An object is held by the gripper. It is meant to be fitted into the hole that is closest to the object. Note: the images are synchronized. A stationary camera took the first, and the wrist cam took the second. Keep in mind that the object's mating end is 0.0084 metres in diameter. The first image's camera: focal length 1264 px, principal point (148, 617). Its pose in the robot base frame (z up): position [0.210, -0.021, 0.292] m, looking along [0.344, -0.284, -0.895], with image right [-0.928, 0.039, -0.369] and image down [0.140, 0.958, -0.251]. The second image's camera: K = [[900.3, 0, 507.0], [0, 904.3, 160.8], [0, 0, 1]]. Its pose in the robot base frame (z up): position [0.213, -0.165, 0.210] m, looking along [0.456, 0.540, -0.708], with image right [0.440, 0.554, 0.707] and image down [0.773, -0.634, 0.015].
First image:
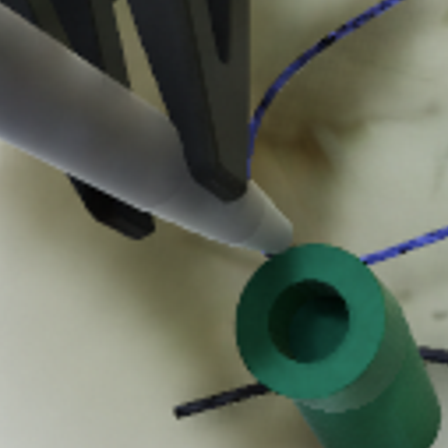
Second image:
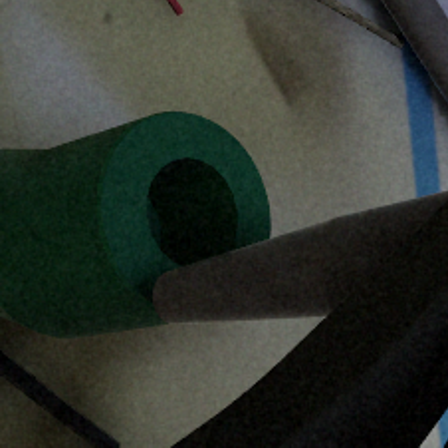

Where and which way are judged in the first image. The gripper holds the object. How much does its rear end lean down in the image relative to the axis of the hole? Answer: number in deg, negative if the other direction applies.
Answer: 3
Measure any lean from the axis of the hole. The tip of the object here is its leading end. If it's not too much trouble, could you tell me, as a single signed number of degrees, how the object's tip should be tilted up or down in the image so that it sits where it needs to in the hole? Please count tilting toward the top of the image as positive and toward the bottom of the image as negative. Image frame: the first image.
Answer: -3°
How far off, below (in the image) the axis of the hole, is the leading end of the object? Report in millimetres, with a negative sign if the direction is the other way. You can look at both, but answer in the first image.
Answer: -13.4
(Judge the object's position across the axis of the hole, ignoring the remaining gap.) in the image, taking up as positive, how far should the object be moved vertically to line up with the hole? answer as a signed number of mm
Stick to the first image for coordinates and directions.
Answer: -13.4 mm
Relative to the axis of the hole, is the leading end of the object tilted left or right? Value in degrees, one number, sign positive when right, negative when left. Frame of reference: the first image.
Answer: 1
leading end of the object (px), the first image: (276, 235)
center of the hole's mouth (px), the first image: (308, 321)
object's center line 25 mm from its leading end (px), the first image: (231, 209)
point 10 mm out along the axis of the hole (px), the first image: (294, 312)
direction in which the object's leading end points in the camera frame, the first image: [0.36, -0.12, 0.93]
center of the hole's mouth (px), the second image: (194, 213)
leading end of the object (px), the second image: (171, 297)
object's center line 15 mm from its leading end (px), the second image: (273, 279)
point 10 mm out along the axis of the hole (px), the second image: (250, 199)
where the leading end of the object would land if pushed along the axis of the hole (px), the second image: (137, 303)
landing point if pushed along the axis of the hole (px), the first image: (284, 243)
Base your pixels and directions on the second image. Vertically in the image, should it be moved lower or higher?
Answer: Higher
